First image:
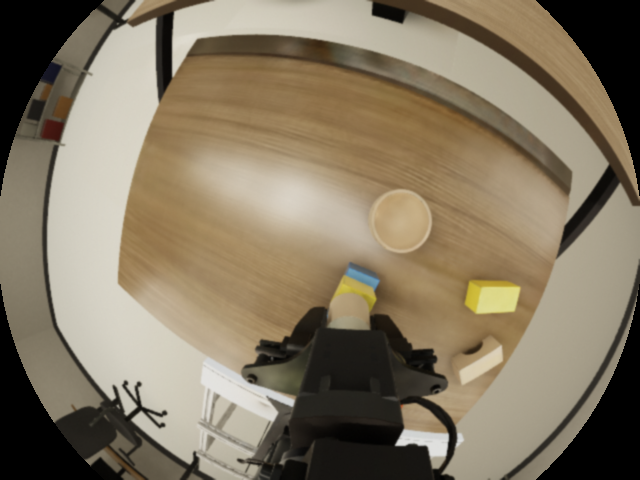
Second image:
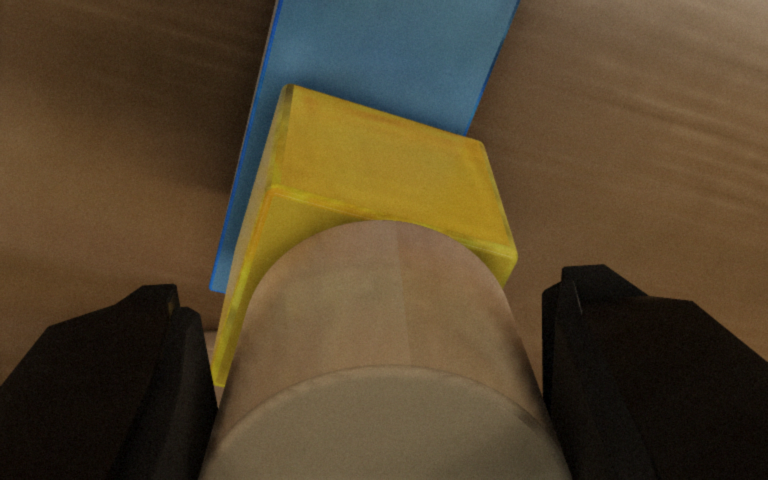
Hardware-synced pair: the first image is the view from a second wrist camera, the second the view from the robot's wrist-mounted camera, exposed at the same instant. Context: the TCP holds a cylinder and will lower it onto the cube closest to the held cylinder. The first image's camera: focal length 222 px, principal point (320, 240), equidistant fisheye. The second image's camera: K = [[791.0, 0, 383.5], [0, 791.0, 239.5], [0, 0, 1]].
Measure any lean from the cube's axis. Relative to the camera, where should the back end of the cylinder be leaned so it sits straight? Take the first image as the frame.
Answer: Toward the camera

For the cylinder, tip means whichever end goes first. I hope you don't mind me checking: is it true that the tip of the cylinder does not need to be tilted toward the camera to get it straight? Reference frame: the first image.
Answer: Yes

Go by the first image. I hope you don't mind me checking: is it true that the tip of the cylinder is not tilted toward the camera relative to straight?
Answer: No

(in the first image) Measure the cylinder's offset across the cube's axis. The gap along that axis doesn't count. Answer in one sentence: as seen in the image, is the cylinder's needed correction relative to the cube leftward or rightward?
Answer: Its needed correction is rightward.

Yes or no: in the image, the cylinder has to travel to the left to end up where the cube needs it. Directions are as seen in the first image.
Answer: No

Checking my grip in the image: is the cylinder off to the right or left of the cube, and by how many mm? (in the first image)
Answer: Left, 2.4 mm
